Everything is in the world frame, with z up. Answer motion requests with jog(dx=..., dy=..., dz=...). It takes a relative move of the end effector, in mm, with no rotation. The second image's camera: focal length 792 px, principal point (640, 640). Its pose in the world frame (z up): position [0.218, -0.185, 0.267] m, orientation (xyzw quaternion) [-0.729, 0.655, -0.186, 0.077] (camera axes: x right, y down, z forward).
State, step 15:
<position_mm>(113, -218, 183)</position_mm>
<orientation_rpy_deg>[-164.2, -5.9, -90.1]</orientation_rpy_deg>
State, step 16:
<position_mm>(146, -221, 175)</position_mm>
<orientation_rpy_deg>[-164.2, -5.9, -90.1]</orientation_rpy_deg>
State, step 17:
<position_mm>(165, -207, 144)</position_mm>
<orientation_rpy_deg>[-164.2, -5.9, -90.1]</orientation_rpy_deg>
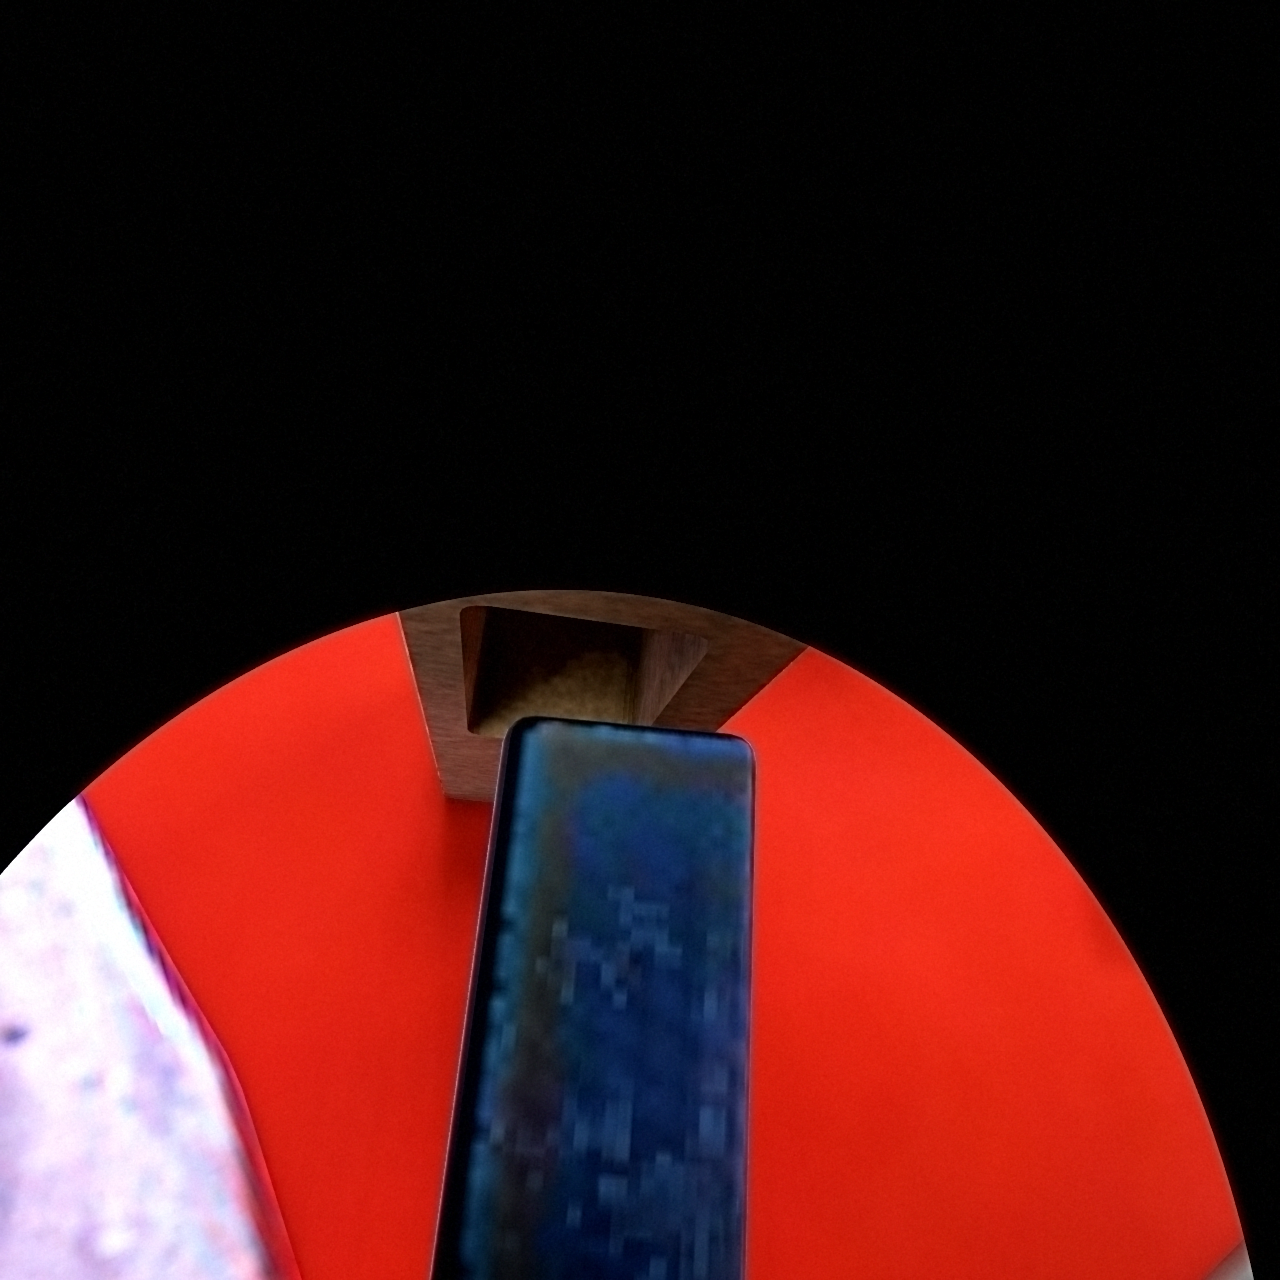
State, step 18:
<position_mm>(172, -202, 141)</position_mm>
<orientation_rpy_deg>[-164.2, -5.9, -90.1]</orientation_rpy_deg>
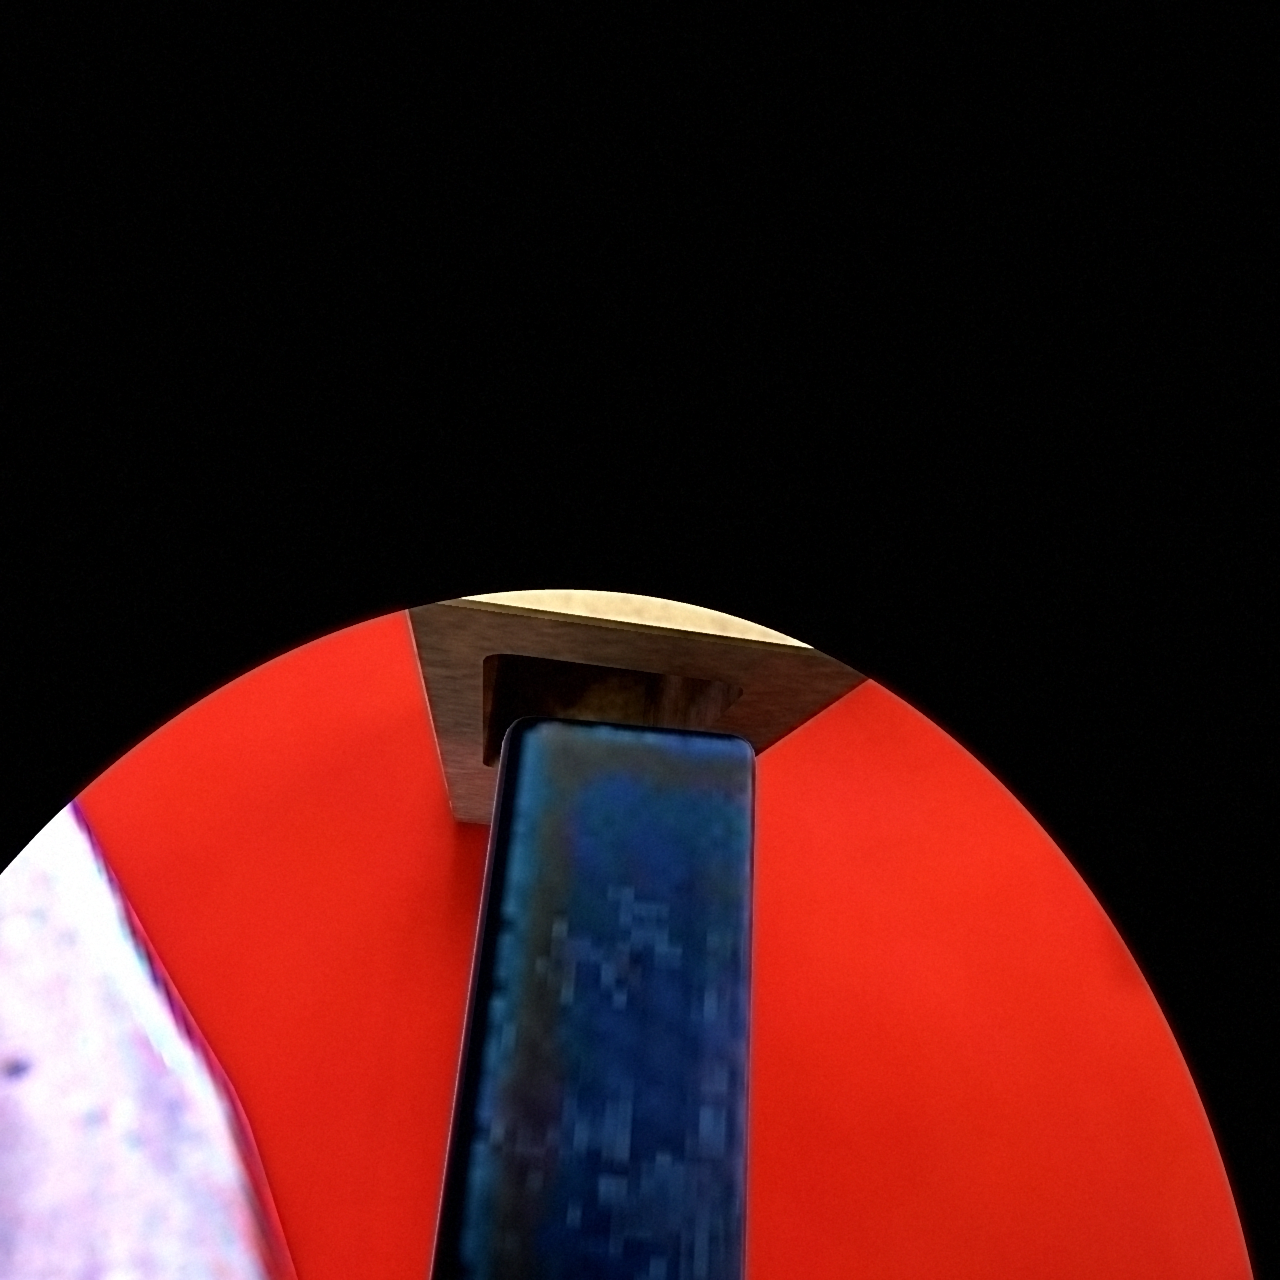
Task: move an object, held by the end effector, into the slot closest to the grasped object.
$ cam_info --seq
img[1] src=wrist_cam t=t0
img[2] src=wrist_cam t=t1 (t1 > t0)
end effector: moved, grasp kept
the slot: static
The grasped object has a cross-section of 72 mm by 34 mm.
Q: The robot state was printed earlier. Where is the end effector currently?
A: (172, -202, 141)
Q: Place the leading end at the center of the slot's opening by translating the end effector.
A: jog(dx=6, dy=6, dz=-4)
